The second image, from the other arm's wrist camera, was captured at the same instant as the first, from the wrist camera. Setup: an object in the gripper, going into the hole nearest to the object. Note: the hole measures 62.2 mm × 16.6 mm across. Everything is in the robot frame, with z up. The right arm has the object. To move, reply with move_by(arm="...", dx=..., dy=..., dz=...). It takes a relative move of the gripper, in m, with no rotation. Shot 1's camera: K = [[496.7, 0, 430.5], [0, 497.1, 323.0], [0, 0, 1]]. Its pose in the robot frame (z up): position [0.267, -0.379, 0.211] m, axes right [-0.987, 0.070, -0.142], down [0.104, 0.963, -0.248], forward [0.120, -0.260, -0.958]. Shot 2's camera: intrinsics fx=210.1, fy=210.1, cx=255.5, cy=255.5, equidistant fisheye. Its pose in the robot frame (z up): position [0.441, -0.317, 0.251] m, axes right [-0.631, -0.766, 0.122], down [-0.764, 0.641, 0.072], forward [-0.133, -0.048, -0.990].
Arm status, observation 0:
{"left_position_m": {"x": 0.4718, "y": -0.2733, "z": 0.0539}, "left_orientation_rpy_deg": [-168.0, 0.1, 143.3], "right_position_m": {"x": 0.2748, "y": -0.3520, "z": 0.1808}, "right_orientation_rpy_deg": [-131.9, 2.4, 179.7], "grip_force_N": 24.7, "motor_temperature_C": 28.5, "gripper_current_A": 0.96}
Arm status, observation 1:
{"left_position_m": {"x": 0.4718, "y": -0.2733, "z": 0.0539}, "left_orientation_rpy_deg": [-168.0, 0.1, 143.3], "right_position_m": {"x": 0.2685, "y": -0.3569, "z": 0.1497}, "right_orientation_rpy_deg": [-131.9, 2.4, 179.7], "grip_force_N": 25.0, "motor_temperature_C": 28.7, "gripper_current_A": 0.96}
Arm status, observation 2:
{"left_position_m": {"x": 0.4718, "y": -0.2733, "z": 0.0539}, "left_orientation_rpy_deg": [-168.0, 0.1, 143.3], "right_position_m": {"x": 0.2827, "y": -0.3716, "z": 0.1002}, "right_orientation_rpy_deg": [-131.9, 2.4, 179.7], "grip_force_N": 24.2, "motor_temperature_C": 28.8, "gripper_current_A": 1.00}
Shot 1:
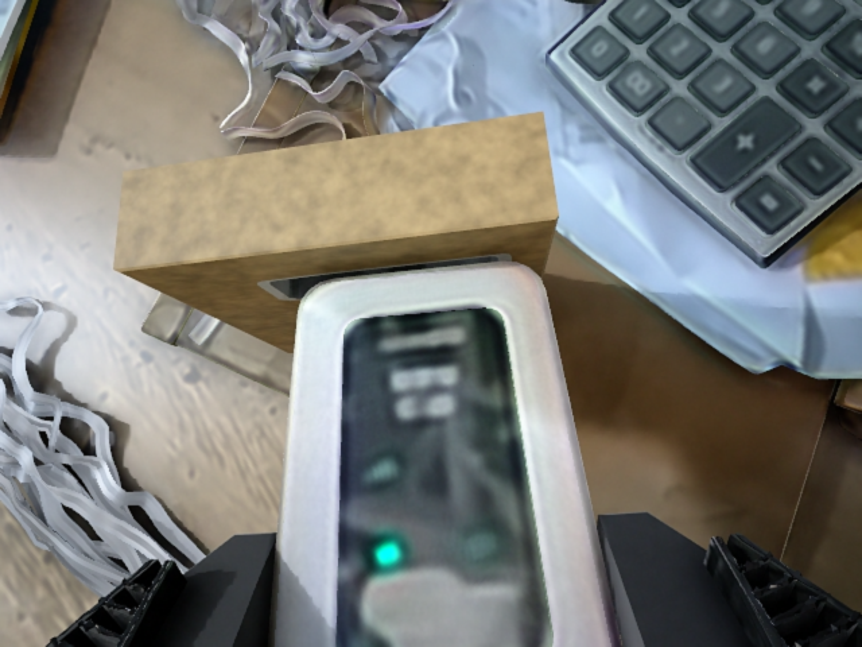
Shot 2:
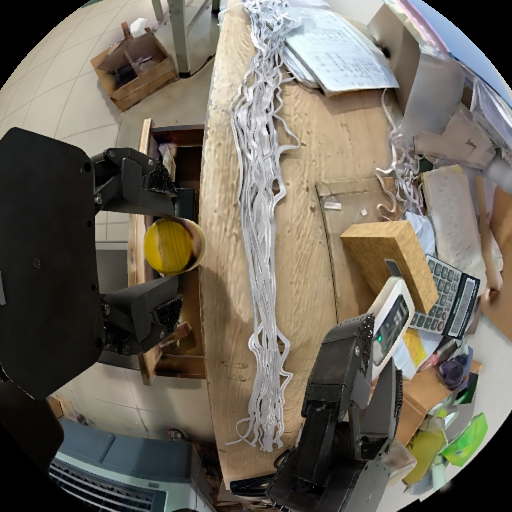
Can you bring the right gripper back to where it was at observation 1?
move_by(arm="right", dx=-0.0142, dy=0.0147, dz=0.0495)
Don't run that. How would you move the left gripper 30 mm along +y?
move_by(arm="left", dx=0.0000, dy=0.0300, dz=0.0000)
